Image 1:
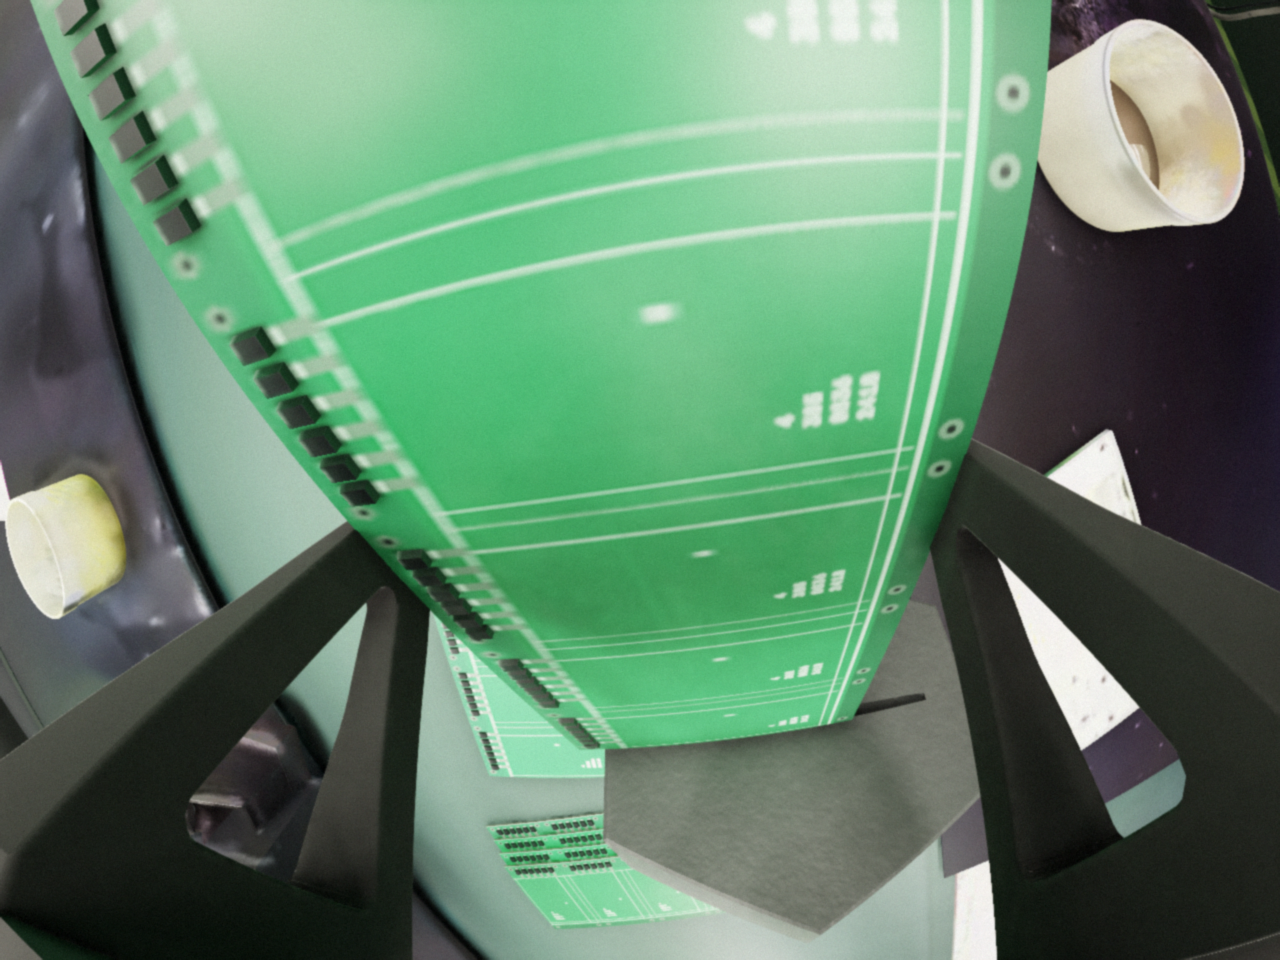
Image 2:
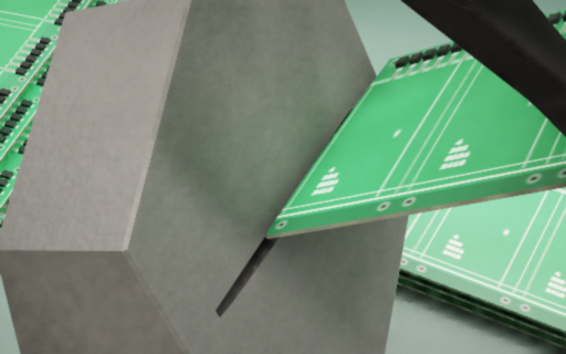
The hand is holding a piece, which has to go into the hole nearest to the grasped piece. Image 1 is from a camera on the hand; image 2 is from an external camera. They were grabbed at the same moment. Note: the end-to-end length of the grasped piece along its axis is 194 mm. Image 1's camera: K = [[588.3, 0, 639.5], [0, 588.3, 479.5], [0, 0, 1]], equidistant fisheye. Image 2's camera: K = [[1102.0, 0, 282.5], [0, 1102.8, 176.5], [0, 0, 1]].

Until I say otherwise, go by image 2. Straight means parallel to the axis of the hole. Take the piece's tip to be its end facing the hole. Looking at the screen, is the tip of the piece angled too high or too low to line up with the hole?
Too low

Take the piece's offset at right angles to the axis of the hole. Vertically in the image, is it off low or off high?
High

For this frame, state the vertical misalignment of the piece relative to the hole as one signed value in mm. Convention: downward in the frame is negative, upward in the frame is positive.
+16 mm

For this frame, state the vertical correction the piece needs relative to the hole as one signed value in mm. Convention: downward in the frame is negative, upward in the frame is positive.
-16 mm

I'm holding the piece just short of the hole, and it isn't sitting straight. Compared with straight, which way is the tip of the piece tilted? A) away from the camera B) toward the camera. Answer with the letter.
A

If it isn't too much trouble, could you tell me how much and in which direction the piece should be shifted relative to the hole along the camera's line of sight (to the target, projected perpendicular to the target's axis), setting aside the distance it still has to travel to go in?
16 mm toward the camera
